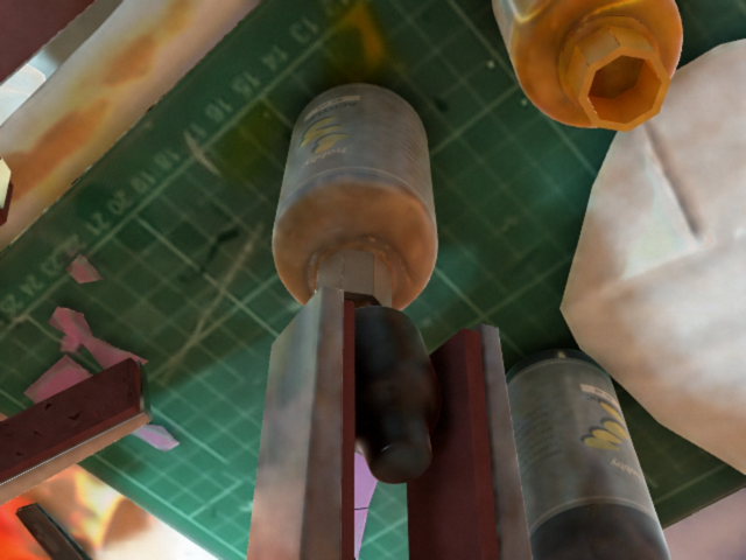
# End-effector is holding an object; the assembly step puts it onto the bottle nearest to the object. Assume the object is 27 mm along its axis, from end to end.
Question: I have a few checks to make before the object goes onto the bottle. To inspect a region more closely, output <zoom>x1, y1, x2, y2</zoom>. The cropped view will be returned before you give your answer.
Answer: <zoom>270, 240, 530, 500</zoom>
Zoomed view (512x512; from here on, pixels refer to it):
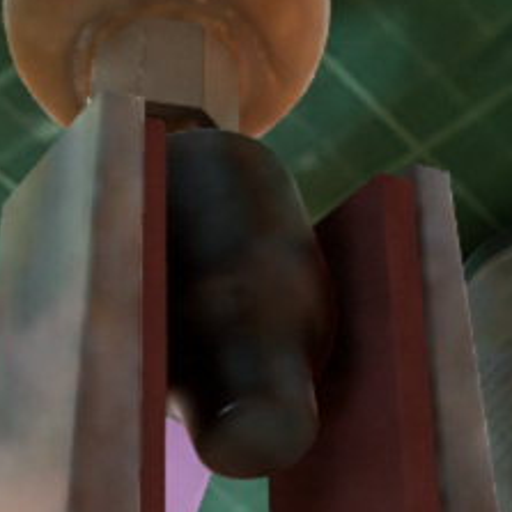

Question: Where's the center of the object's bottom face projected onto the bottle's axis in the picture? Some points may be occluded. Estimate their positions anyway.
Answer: (157, 199)

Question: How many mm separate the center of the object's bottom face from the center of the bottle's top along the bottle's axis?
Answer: 4.9 mm

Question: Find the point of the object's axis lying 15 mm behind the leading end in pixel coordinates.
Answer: (225, 330)

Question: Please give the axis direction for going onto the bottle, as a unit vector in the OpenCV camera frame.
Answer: [0.01, -0.55, 0.84]

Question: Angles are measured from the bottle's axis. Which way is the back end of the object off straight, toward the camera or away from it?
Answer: Away from the camera, by 2.7°.

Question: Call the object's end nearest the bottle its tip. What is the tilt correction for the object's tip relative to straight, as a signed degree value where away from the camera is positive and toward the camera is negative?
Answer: +2.7°

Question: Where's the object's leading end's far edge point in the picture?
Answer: (185, 292)

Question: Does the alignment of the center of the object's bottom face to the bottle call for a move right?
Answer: no

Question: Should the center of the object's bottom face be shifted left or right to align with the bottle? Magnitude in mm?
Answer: 3.0 mm left

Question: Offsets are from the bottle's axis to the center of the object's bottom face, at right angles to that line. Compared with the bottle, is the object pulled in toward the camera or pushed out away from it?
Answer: Pushed out

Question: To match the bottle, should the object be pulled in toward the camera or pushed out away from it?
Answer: Pulled in

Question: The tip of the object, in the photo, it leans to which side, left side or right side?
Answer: left

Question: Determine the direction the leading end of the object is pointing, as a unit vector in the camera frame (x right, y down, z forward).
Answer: [-0.20, -0.58, 0.79]

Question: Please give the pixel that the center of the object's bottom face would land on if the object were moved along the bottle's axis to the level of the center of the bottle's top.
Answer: (191, 179)

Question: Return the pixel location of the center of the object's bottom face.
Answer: (190, 212)
